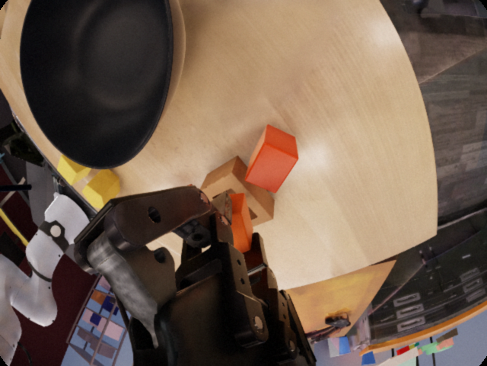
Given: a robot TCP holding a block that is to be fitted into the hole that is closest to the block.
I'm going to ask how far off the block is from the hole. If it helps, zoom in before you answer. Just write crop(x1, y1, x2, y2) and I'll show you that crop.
crop(160, 100, 320, 260)
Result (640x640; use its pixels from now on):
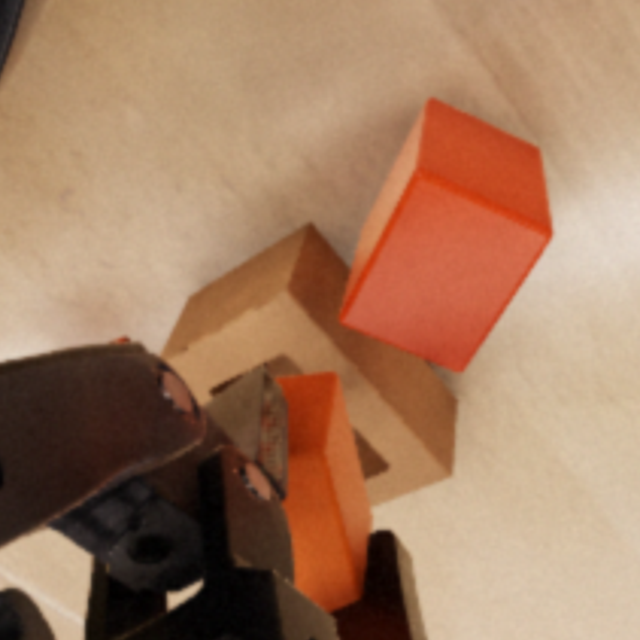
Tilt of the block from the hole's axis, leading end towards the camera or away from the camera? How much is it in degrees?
11.6° away
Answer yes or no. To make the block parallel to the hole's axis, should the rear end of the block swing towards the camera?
no
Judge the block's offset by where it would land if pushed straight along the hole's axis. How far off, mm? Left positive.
-3.0 mm
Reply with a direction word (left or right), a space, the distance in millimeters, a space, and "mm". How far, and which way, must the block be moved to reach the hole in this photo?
left 3.0 mm
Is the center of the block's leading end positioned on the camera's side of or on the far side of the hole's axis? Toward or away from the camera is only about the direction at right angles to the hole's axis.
camera's side
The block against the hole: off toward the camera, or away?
toward the camera
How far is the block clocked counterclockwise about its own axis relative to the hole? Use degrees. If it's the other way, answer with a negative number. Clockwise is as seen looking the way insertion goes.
-23.7
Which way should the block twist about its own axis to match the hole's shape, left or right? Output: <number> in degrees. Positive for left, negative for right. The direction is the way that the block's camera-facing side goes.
23.7
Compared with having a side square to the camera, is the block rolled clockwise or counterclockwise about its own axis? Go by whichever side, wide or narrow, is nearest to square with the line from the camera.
counterclockwise
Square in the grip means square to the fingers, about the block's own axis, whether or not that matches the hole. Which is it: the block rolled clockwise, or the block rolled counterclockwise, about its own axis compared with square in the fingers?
clockwise
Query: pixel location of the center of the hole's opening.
(301, 431)
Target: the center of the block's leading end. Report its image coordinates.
(310, 453)
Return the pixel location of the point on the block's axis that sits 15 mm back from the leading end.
(300, 499)
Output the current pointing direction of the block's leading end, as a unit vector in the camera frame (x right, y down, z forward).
[0.10, -0.44, 0.89]
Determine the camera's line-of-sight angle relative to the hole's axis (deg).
45.9
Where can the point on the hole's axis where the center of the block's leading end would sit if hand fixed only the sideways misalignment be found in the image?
(284, 497)
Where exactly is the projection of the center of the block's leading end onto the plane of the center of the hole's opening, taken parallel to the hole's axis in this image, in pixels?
(326, 386)
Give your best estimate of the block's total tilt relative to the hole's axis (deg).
11.7
